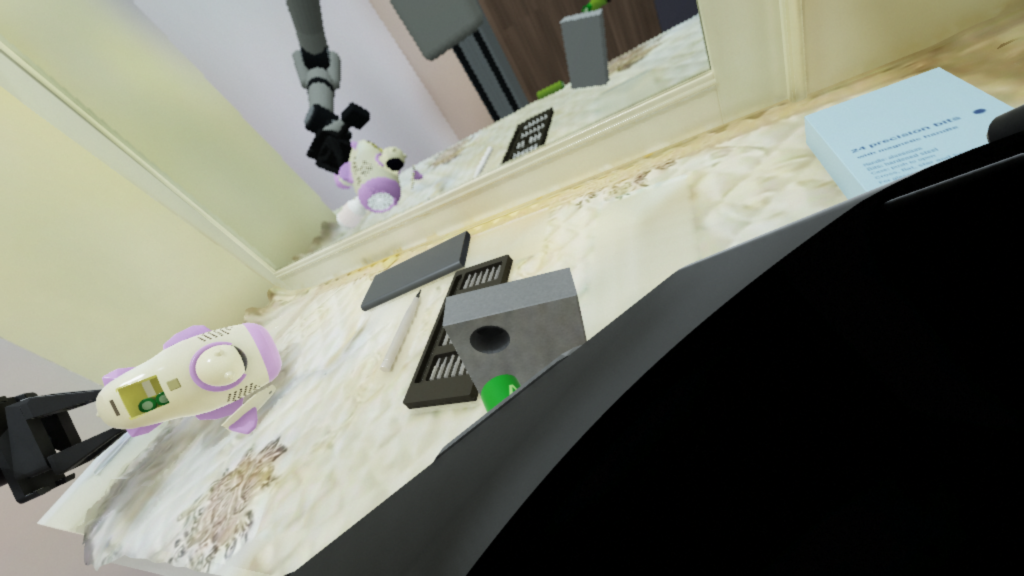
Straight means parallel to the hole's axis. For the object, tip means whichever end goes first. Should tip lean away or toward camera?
toward
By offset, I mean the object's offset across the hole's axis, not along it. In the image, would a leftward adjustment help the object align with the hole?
Yes
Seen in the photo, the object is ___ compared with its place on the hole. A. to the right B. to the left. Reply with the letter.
A
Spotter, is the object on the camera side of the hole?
Yes
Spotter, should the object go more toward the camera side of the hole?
No
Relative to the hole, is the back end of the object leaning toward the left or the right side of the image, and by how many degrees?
Toward the right side, 19 degrees
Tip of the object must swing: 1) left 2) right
2
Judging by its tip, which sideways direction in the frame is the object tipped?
Left
